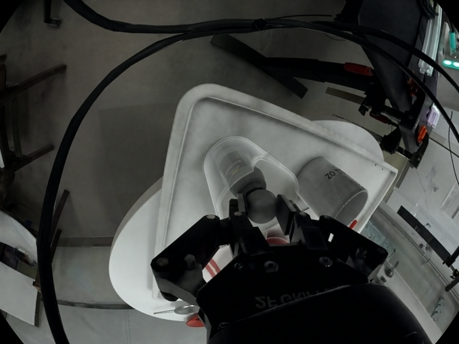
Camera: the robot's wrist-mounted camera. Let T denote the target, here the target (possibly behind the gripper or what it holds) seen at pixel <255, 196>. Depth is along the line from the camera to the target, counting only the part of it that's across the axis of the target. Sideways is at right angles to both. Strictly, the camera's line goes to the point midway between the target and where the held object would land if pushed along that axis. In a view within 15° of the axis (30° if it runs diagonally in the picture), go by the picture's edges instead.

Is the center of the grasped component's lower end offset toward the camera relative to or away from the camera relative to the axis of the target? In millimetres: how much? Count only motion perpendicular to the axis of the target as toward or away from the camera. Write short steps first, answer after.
Leading end at (260, 205), target at (255, 196)
Gap along the axis ≈ 10.5 mm
Pushed straight on, it lands at (256, 198)
Its miss has a component of 1.5 px away from the camera
Scale that way ≈ 0.7 px/mm
Offset = 1.5 / 0.7 = 2.1 mm
Final answer: Away, 2.1 mm

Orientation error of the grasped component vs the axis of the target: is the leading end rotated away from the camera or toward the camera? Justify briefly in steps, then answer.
If it were straight, the grasped component would be seen about 51° from end-on
It's seen about 28° from end-on
Its rear end leans 51 - 28 = 23° toward the camera, so its leading end points away from the camera
Final answer: Away

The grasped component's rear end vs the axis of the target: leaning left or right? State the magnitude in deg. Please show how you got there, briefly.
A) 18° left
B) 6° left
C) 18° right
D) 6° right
Leading end at (260, 205)
10 mm back along its center line: (262, 210)
If it were straight, that would be at (265, 212)
The difference has a component of 1.2 px left
At about 1.15 px/mm, that's 1.2 / 1.15 = 1.0 mm
Its rear end leans asin(1.0 / 10) = 6° that way, so its leading end points right
Final answer: B

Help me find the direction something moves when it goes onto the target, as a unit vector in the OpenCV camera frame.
[-0.31, -0.52, 0.80]

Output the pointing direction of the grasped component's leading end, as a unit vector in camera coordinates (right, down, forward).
[0.00, -0.27, 0.96]

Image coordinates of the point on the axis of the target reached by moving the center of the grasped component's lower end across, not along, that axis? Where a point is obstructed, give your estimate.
(260, 203)
